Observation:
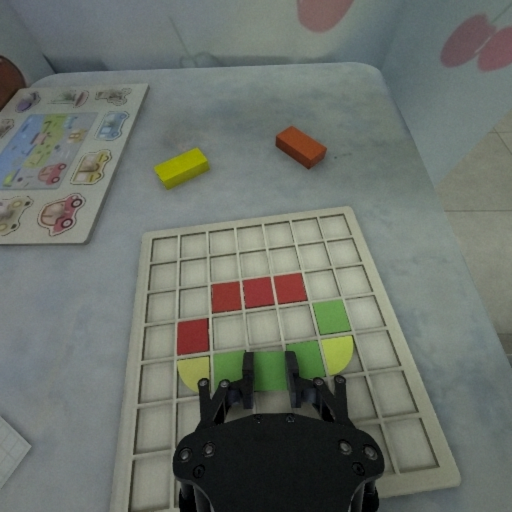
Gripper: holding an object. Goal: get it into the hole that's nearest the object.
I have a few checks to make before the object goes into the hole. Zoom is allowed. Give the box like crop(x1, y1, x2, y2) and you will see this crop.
crop(220, 310, 320, 410)
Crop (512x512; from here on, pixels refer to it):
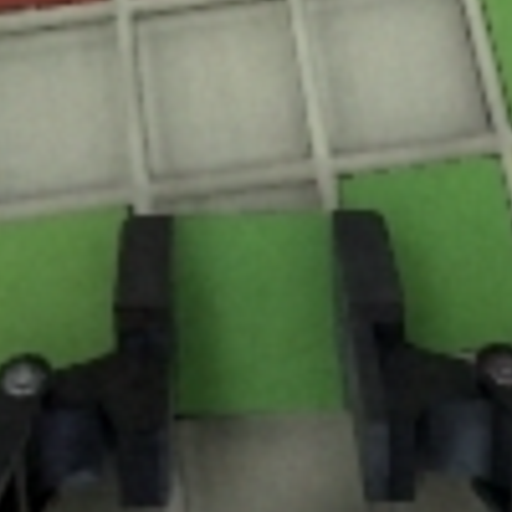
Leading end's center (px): x=253, y=307
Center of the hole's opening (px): x=247, y=284
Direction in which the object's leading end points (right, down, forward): [0.03, 0.38, 0.92]
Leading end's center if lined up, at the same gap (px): x=247, y=284
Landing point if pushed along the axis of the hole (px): x=253, y=306
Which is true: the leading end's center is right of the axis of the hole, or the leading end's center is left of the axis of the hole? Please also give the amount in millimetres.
Right, 0.8 mm
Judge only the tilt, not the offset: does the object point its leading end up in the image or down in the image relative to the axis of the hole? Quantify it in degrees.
Unclear from this view: somewhere between 9 deg up and 35 deg down. A closer look or another angle would help.
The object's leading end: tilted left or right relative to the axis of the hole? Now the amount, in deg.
Unclear from this view: probably between 18 deg left and 30 deg right. I'd look again from closer, or from another side.
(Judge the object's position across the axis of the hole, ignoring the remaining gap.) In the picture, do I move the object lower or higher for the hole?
Move it higher in the picture.
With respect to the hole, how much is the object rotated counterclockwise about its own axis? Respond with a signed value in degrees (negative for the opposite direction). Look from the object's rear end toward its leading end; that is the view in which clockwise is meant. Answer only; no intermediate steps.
-7
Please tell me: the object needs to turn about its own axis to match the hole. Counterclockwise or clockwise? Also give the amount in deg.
Counterclockwise, 7 deg
